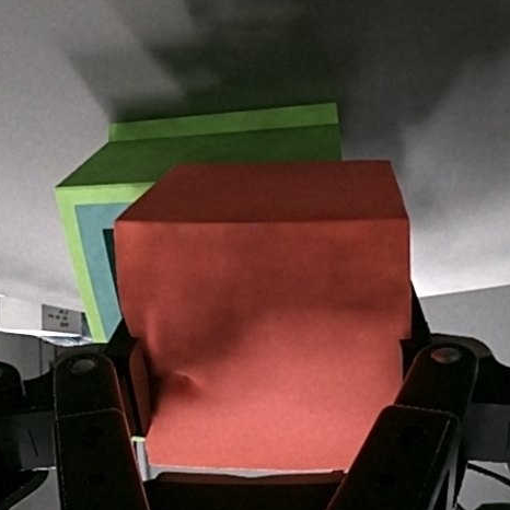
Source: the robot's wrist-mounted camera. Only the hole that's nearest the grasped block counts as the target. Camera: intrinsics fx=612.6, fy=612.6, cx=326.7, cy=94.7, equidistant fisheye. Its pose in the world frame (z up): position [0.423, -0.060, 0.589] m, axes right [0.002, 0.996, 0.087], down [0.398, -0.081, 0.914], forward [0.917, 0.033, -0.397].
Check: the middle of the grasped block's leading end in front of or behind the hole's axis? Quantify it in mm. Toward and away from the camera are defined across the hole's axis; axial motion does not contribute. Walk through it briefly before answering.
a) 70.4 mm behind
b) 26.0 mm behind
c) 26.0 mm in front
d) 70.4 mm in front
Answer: Leading end at (287, 269), hole at (216, 318)
Gap along the axis ≈ 5.5 mm
Pushed straight in, it lands at (288, 261)
Its miss has a component of 71.8 px toward the viewer
Scale that way ≈ 2.76 px/mm
Offset = 71.8 / 2.76 = 26.0 mm
=> c
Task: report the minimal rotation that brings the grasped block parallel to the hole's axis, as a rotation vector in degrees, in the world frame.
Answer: [0, 5, 1]
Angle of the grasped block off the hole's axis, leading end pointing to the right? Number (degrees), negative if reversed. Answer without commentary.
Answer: +1
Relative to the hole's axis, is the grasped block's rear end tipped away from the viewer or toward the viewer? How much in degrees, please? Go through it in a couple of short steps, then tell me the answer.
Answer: Leading end at (287, 269)
50 mm back along its center line: (277, 358)
If it were straight, that would be at (276, 373)
The difference has a component of 14.9 px toward the viewer
At about 3.57 px/mm, that's 14.9 / 3.57 = 4.2 mm
Its rear end leans asin(4.2 / 50) = 5° that way, so its leading end points away from the viewer
=> toward, 5 degrees
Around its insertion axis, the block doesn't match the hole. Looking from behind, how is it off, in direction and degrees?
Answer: Clockwise by 3°
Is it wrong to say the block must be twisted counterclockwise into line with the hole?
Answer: No
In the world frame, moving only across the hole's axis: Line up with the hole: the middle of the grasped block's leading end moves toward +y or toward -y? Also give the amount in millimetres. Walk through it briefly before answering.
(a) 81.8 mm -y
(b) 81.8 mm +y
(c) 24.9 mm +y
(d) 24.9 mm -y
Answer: Move to the right ≈ -18.1 mm, along [0.14, 0.96, 0.26]
Move away from the viewer ≈ 26.0 mm, along [0.56, -0.29, 0.78]
y: -18.1 × 0.96 + 26.0 × -0.29 = -24.9 mm
=> d
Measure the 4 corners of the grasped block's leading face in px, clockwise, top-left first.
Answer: (174, 163), (393, 157), (393, 360), (195, 363)
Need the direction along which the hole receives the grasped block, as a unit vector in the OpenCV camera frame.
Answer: [-0.01, -0.20, 0.98]
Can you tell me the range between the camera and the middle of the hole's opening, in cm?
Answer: 19.8 cm
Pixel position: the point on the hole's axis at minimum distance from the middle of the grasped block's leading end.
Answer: (213, 328)
